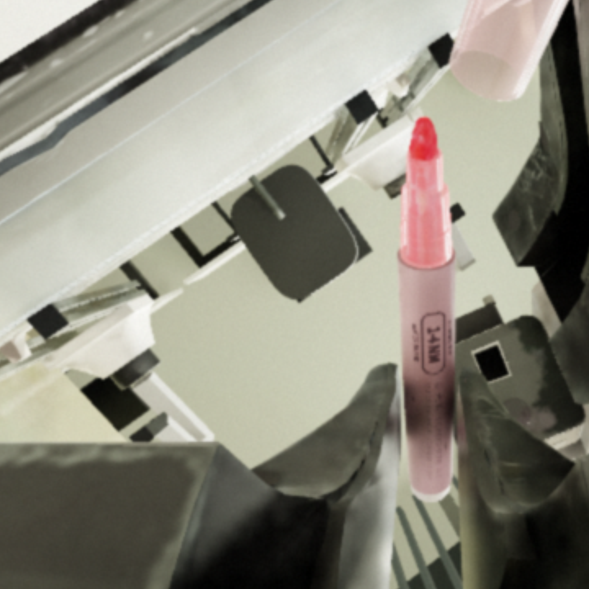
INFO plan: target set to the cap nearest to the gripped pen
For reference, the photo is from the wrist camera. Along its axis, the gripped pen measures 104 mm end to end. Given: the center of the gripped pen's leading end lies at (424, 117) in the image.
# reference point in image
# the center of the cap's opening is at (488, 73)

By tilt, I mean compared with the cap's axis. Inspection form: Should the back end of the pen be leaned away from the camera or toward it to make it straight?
The back end should be leaned 12° away from the camera.
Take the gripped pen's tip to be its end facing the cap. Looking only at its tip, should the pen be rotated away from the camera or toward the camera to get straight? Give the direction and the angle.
Toward the camera, 12°
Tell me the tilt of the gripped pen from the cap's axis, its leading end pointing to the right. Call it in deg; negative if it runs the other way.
-19
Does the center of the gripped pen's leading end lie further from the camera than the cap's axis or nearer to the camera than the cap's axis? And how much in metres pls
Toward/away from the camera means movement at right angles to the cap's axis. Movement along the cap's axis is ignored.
0.0043 m nearer
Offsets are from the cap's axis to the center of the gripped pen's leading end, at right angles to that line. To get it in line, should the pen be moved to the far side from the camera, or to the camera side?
To the far side from the camera, 4.3 mm.
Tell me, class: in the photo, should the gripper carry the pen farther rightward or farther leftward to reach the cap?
It should carry it farther rightward.
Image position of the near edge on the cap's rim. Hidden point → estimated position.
(481, 93)
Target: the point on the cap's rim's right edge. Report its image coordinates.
(520, 87)
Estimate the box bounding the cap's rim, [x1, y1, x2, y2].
[454, 50, 520, 97]
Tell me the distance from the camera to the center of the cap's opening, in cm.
10.3 cm
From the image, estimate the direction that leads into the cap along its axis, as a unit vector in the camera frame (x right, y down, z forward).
[0.28, -0.50, -0.82]
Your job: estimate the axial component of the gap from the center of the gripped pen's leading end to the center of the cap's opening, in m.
0.0085
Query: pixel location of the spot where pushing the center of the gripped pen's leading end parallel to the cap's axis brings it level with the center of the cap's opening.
(439, 70)
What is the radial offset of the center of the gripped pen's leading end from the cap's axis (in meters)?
0.0082
